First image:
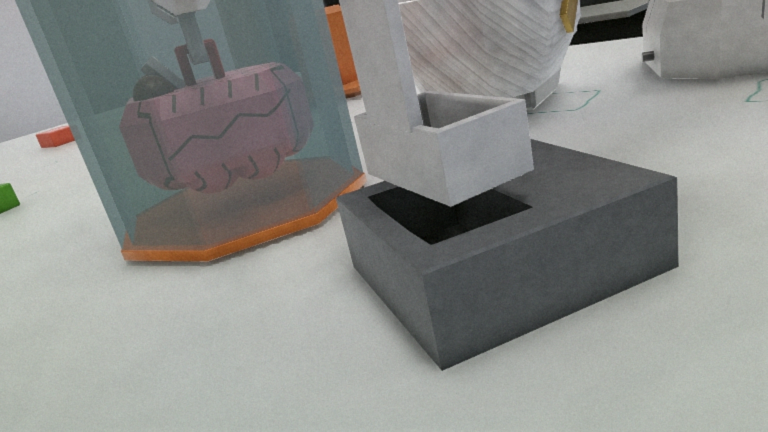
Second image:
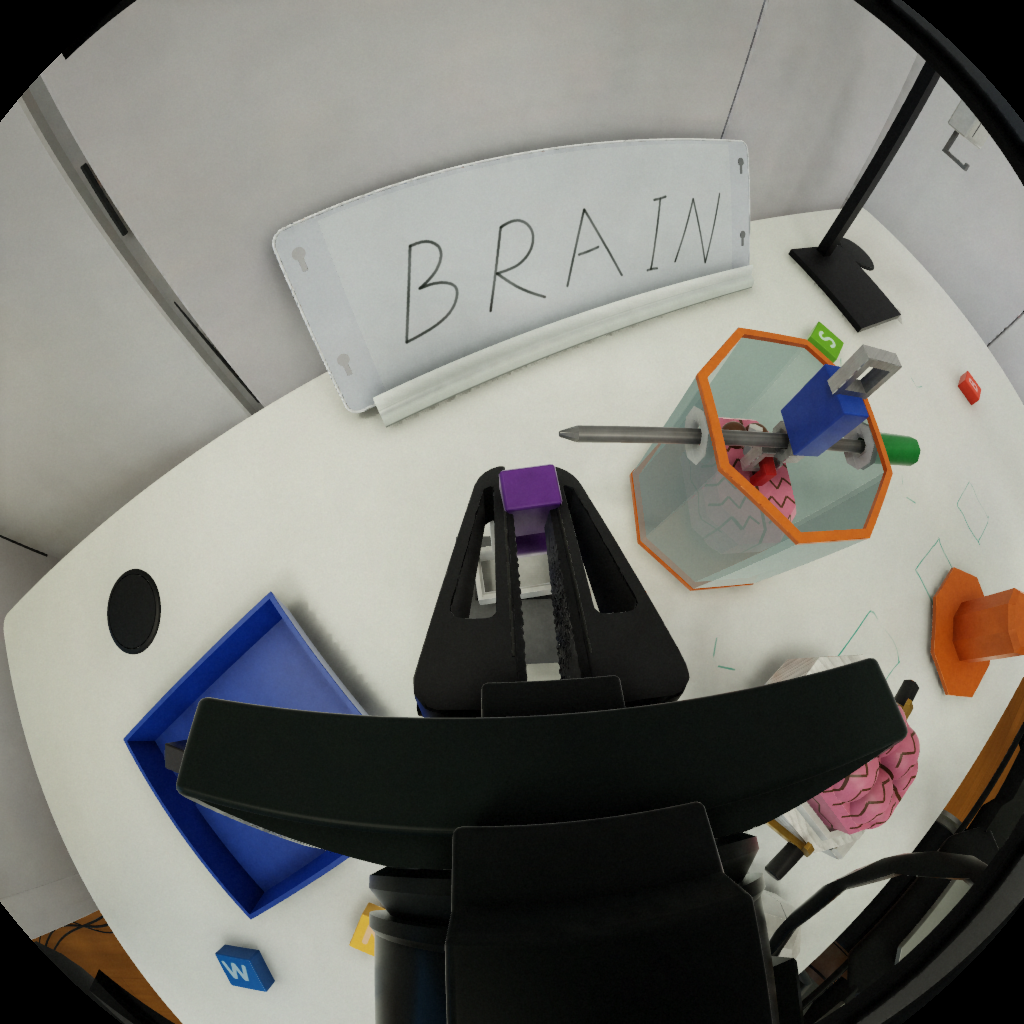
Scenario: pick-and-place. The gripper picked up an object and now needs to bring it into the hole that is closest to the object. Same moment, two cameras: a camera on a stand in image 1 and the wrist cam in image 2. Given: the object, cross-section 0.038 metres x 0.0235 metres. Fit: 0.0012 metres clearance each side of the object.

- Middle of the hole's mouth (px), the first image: [440, 201]
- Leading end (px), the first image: [444, 172]
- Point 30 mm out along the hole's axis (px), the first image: [417, 80]
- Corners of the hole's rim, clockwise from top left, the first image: [365, 197], [448, 169], [533, 207], [428, 246]
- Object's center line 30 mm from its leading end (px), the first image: [419, 46]
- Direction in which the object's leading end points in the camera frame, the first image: [0.22, 0.90, 0.38]
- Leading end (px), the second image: [517, 575]
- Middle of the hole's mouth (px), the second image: [516, 573]
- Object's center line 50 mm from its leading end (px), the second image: [521, 547]
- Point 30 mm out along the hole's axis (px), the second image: [519, 559]
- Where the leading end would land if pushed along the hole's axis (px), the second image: [516, 577]
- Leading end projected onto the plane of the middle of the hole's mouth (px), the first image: [448, 199]
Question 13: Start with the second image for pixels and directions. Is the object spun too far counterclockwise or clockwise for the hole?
Counterclockwise
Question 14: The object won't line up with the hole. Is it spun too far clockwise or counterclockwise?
It's spun 7° too far counterclockwise.
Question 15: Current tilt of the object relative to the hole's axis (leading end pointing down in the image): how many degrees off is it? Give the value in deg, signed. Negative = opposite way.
1
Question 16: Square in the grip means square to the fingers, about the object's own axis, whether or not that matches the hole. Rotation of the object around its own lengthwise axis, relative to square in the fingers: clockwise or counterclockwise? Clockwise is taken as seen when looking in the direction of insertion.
Counterclockwise
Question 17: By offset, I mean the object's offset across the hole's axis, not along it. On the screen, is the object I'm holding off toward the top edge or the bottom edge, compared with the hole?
bottom
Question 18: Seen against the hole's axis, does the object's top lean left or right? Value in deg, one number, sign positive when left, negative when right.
0
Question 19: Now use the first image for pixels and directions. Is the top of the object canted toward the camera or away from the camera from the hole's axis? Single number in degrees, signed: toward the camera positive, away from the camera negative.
1
